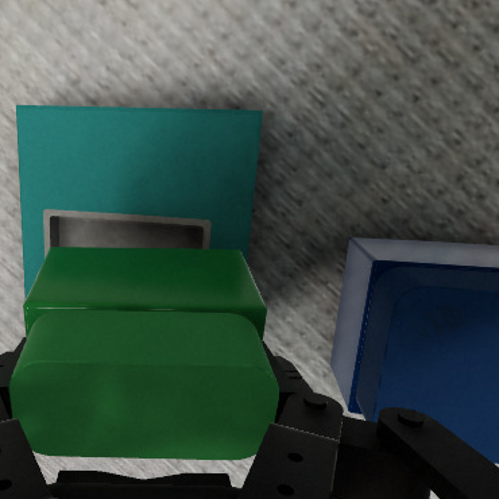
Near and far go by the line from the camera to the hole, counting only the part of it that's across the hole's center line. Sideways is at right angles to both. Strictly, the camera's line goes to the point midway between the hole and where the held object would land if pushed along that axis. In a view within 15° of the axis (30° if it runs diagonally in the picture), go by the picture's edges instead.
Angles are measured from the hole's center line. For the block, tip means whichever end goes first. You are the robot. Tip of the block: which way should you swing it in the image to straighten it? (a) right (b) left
a
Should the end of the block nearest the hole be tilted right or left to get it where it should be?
right
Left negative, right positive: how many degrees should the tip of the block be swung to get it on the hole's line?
13°
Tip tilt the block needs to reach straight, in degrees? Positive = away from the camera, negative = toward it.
+3°
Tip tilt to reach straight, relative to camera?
3° away from the camera.
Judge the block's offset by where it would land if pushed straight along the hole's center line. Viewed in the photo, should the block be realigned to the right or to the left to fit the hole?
Left
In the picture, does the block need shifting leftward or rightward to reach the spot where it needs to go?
It needs shifting leftward.
